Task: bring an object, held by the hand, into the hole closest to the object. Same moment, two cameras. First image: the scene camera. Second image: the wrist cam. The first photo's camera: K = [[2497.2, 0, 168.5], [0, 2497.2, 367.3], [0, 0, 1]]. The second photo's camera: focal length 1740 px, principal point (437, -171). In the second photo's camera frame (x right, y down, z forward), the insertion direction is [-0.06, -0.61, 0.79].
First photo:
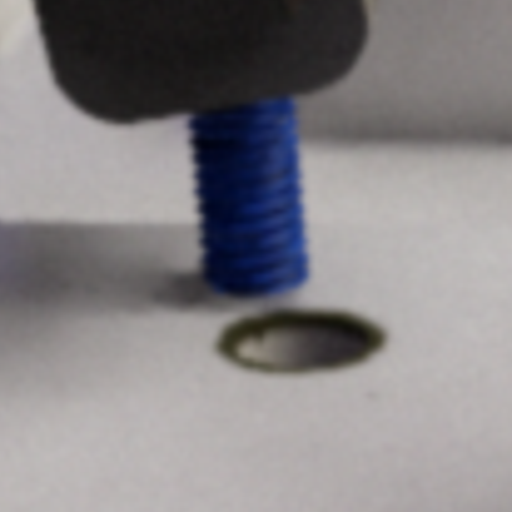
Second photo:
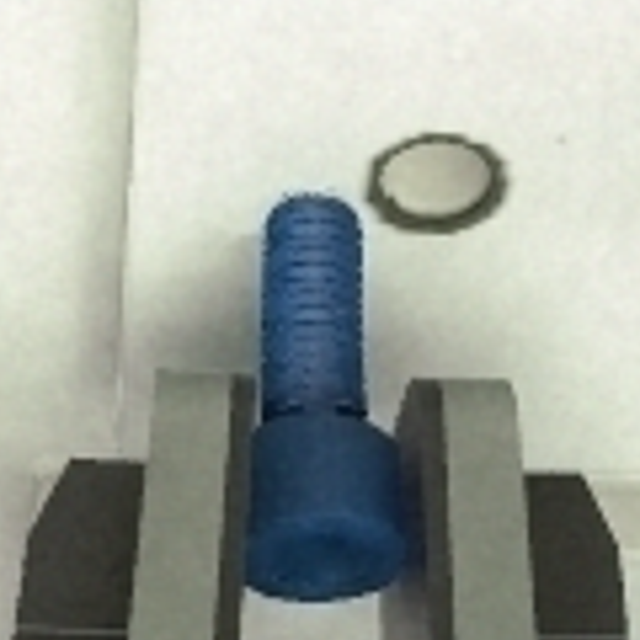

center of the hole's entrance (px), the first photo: (300, 339)
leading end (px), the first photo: (256, 280)
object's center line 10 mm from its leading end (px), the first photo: (243, 154)
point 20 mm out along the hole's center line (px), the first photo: (292, 70)
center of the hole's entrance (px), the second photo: (435, 185)
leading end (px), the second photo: (313, 224)
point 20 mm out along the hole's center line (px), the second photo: (452, 403)
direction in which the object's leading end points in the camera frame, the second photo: [-0.07, -0.65, 0.75]
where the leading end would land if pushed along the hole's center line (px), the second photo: (313, 216)
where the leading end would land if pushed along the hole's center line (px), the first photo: (256, 289)
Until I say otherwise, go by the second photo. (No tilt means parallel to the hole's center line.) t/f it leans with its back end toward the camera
false
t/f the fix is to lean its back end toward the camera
true
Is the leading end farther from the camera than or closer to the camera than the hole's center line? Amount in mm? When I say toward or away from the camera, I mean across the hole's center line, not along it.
farther, 3.0 mm
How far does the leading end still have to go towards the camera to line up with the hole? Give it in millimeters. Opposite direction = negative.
3.0
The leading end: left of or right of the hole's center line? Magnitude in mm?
left, 9.8 mm
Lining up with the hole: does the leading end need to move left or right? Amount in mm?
right, 9.8 mm
